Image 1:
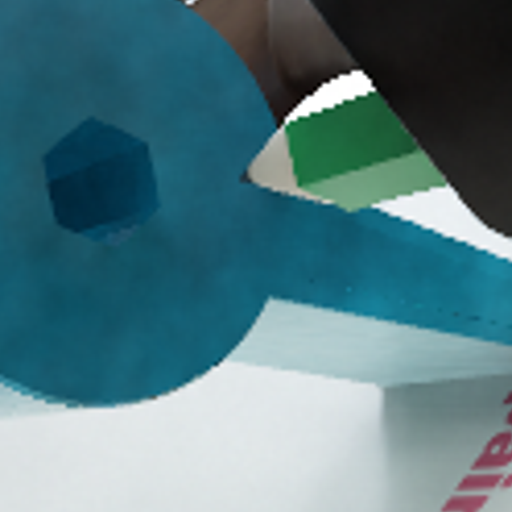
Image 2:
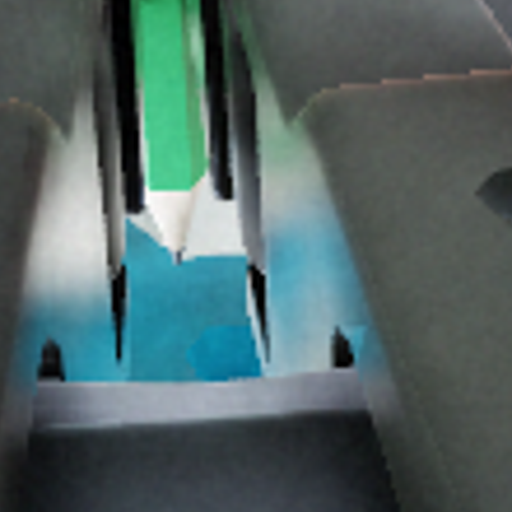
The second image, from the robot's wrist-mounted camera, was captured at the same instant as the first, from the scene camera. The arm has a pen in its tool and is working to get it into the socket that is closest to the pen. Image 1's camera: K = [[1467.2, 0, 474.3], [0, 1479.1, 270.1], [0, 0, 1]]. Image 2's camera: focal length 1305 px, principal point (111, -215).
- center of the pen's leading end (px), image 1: (241, 178)
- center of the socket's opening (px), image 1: (102, 182)
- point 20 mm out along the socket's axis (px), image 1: (254, 124)
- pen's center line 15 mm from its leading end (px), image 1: (370, 137)
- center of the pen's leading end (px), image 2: (178, 264)
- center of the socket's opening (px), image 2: (230, 354)
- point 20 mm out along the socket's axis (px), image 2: (219, 183)
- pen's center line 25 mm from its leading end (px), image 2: (162, 46)
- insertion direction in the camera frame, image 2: [0.08, 0.94, 0.33]
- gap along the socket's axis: 7.1 mm
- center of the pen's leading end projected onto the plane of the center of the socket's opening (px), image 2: (182, 321)
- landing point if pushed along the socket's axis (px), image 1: (191, 195)
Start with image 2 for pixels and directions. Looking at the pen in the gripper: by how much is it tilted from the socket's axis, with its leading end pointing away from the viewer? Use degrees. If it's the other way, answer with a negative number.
0
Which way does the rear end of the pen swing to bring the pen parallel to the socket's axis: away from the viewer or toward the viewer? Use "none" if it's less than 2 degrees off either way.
none
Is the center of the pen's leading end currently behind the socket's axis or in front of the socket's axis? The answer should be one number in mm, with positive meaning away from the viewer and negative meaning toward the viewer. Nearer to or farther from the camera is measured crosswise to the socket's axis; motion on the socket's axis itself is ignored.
+4.9
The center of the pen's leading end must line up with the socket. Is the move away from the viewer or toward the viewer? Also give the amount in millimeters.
toward, 4.9 mm
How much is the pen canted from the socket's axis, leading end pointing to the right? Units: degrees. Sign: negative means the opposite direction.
0
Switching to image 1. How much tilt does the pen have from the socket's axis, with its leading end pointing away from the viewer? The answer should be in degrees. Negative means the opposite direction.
0
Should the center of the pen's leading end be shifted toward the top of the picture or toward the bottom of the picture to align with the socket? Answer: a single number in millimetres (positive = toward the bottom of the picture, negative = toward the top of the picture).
-2.9
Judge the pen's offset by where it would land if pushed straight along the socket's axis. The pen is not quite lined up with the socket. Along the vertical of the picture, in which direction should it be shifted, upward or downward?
Upward
